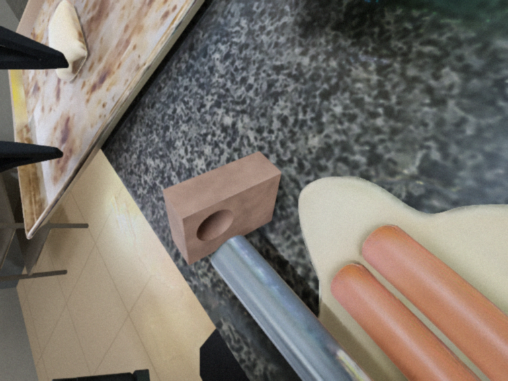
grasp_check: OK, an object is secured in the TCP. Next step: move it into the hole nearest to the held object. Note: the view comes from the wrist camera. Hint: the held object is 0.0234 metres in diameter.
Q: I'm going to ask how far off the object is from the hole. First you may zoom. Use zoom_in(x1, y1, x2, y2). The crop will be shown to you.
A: zoom_in(90, 91, 380, 381)
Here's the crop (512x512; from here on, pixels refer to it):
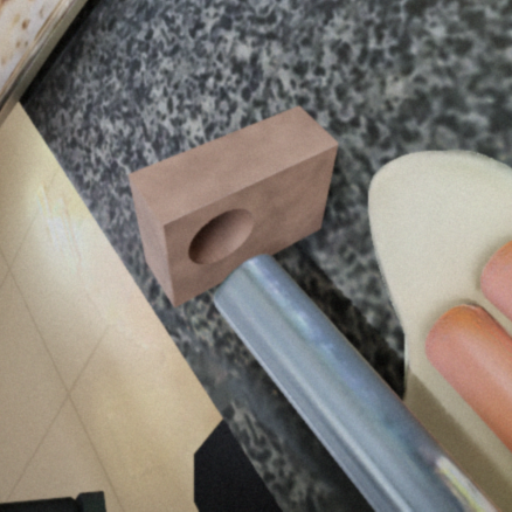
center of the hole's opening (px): (222, 237)
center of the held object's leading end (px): (243, 280)
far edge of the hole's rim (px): (233, 252)
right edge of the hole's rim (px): (252, 214)
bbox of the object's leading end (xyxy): [212, 252, 272, 306]
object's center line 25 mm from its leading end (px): (294, 340)
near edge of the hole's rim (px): (210, 220)
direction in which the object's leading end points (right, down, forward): [-0.64, -0.63, 0.45]
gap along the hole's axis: 0.0173 m
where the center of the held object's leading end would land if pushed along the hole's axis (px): (215, 242)

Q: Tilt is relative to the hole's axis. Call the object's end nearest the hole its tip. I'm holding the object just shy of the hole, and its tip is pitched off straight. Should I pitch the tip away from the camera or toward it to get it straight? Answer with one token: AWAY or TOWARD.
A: AWAY

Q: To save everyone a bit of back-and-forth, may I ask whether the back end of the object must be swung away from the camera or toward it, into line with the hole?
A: Toward

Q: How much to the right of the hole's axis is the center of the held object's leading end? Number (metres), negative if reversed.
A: -0.0027

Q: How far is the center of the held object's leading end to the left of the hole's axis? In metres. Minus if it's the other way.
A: +0.0027

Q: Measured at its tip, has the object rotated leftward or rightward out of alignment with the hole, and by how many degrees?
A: Leftward, 3°
